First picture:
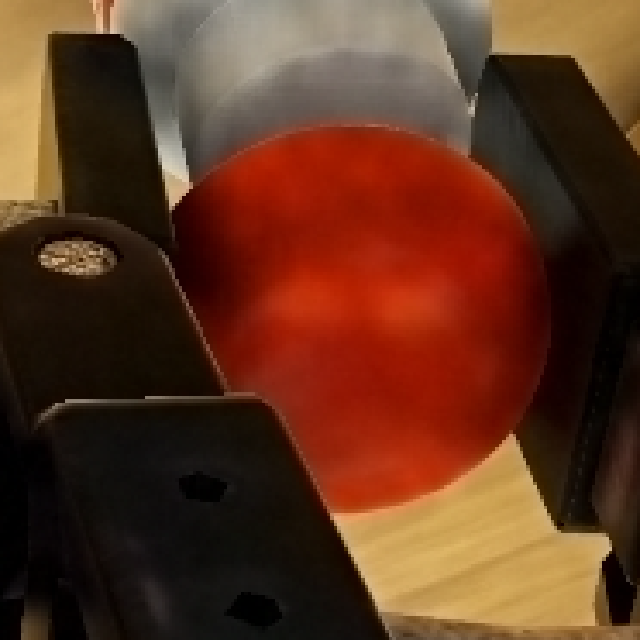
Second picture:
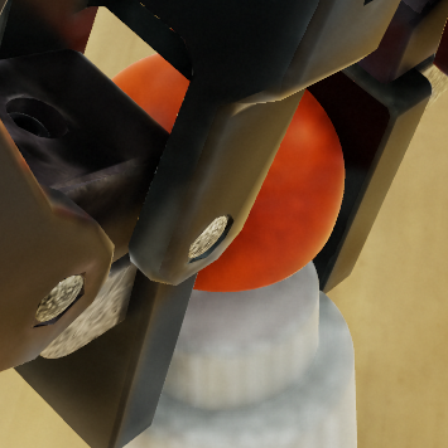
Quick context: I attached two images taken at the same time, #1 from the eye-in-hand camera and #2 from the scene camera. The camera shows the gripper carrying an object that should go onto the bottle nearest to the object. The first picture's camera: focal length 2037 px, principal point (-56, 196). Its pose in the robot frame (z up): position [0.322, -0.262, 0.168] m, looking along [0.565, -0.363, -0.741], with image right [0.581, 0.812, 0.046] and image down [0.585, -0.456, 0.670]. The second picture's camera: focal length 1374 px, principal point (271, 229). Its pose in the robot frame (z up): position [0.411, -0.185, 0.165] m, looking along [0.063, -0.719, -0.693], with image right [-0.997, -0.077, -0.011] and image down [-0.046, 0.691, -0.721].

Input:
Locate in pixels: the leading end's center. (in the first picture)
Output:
(334, 302)
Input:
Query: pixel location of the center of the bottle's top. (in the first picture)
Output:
(332, 161)
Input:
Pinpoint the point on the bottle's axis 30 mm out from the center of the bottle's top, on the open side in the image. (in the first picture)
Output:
(416, 458)
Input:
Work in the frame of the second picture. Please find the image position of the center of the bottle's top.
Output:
(223, 281)
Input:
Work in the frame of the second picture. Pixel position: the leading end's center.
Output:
(205, 185)
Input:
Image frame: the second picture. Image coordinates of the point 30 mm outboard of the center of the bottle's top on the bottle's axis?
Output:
(213, 73)
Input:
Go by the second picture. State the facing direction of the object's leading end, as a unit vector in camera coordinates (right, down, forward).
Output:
[-0.22, 0.61, 0.76]
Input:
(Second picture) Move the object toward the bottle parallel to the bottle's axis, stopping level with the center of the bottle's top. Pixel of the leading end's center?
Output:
(210, 259)
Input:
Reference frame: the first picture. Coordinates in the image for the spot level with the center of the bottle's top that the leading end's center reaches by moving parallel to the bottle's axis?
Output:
(306, 195)
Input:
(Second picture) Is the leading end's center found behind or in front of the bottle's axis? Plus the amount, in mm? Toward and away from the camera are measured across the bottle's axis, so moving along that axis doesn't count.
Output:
4 mm behind
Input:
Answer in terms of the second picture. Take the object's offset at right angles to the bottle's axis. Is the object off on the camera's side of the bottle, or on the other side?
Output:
the other side
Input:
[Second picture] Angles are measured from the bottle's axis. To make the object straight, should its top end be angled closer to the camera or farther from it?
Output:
It should be angled farther from the camera.
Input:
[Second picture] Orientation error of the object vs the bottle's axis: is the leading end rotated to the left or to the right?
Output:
left
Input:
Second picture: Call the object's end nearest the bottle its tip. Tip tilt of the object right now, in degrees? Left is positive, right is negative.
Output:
+13.0°
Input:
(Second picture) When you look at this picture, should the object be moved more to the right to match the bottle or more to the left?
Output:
right
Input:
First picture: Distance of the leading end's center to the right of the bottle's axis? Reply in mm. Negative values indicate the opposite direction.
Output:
-3
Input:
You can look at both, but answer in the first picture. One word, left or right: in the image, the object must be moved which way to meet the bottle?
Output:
right
